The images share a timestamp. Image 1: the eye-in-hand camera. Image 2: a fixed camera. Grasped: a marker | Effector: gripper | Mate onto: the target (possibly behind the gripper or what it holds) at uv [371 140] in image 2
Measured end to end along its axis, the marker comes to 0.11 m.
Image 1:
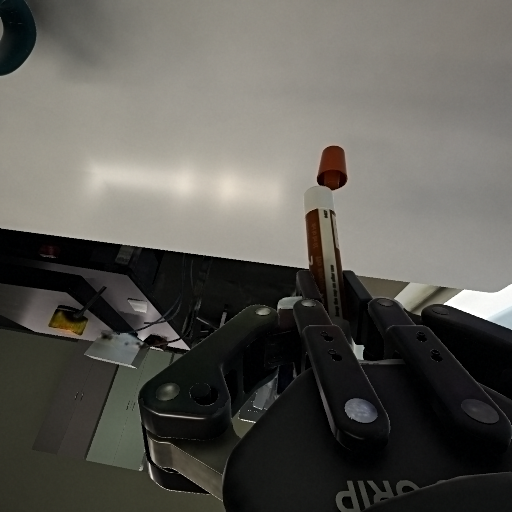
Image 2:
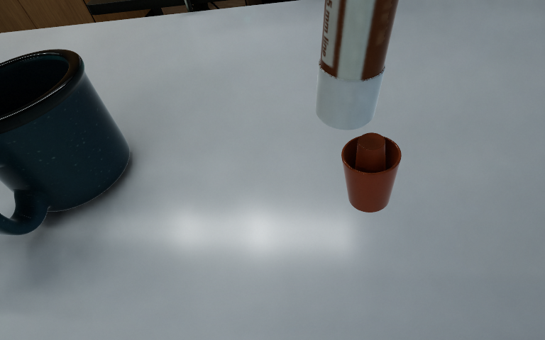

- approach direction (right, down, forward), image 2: [0.17, 0.68, 0.71]
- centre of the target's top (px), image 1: (331, 186)
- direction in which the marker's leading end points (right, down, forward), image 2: [0.03, 0.68, 0.73]
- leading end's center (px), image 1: (317, 194)
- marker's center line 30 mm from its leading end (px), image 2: (358, 13)
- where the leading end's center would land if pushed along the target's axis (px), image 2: (344, 137)
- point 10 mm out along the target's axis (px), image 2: (372, 115)
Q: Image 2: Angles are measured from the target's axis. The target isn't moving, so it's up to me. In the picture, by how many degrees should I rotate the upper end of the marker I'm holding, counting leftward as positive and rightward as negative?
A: 8°
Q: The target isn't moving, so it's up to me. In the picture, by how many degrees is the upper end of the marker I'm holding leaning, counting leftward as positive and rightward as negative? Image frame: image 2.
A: -8°
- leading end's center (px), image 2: (344, 112)
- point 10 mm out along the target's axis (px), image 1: (330, 198)
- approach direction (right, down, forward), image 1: [0.16, -0.86, 0.48]
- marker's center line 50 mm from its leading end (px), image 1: (325, 268)
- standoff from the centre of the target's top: 10.0 mm
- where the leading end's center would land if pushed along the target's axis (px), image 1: (318, 182)
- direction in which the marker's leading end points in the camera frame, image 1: [0.02, -0.87, 0.50]
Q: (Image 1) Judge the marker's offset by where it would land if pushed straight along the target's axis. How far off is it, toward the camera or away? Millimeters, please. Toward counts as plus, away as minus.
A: +3.2 mm
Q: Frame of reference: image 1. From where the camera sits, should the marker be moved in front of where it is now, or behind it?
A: behind
